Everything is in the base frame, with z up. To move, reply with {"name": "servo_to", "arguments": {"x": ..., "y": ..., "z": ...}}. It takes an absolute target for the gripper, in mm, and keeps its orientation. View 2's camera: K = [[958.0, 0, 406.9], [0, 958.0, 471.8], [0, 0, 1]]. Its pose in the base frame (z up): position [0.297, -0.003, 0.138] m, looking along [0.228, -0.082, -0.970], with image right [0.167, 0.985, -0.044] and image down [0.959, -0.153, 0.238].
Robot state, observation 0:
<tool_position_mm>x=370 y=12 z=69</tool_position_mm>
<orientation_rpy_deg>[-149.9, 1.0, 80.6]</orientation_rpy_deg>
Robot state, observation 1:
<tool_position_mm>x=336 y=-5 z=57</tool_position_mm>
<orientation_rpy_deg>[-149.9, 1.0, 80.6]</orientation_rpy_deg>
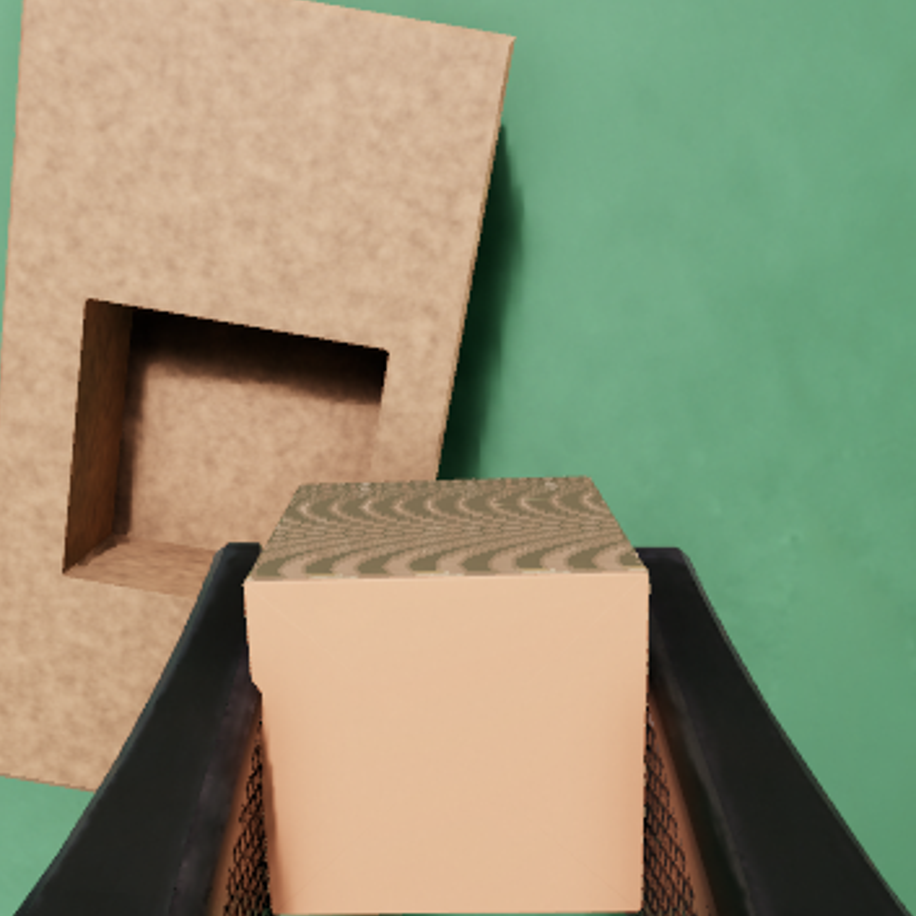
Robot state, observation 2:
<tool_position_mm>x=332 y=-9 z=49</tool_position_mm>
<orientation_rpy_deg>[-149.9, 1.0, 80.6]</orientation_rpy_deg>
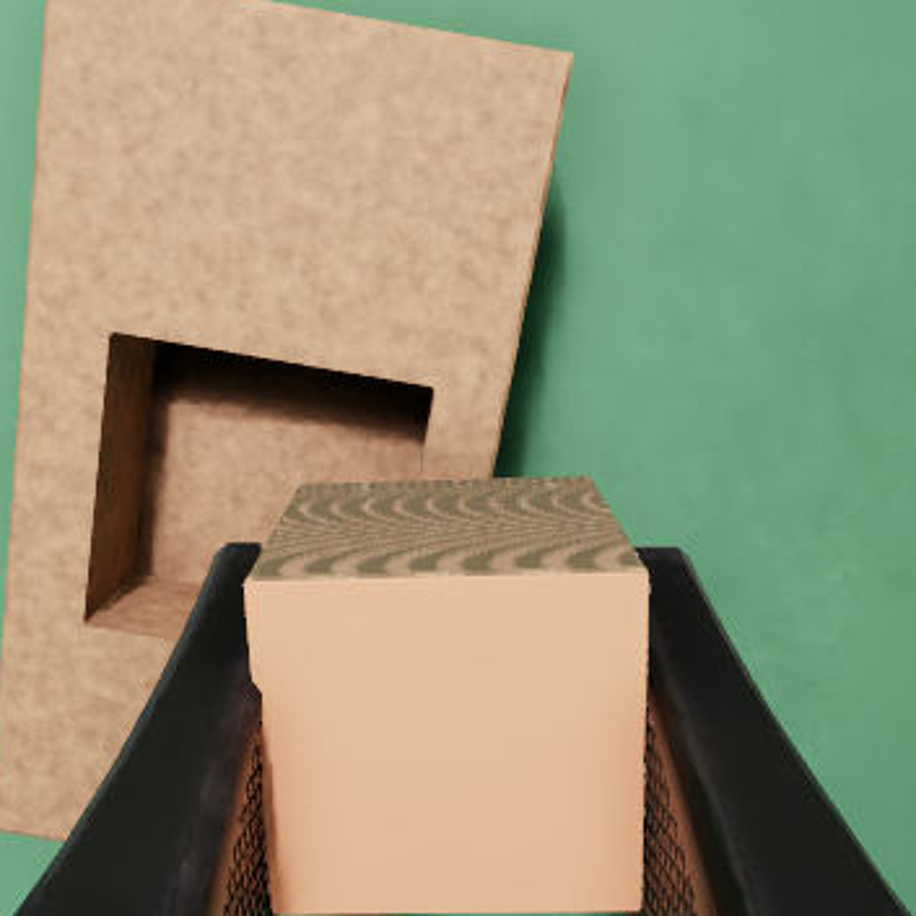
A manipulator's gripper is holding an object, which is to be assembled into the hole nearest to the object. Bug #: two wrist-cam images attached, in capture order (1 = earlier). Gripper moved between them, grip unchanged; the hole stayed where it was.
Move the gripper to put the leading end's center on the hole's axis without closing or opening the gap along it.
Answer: {"name": "servo_to", "arguments": {"x": 319, "y": -29, "z": 49}}

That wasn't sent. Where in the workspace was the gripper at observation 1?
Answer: x=336 y=-5 z=57

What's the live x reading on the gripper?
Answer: 332

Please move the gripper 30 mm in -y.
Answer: {"name": "servo_to", "arguments": {"x": 332, "y": -39, "z": 49}}
